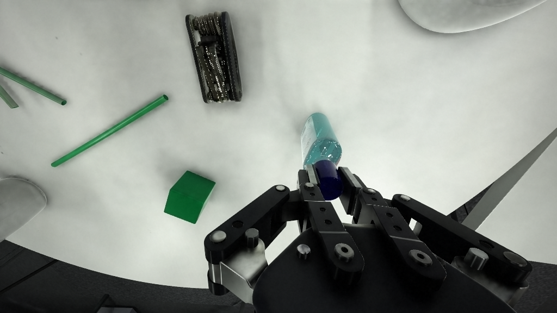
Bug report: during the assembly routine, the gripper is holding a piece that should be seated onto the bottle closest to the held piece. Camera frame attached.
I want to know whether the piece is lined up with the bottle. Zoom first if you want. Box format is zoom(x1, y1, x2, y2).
zoom(280, 110, 380, 210)
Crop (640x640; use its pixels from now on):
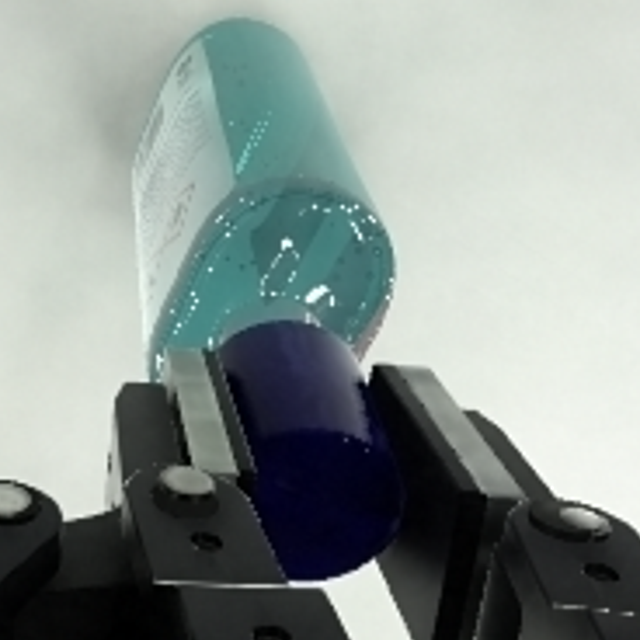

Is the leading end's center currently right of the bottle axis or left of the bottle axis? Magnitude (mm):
0.0 mm

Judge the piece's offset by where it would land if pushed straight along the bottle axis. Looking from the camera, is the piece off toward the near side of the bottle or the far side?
Near side

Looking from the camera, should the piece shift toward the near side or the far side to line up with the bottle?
Far side

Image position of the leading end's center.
(280, 388)

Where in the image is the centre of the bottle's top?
(270, 344)

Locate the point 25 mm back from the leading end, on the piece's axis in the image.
(305, 502)

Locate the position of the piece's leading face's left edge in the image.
(200, 404)

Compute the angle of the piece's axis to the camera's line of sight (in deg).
34°

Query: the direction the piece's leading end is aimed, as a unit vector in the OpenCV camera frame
[0.08, -0.49, 0.87]

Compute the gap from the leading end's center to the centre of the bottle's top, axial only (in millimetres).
15.1 mm

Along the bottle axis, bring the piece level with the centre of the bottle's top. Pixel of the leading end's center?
(267, 333)
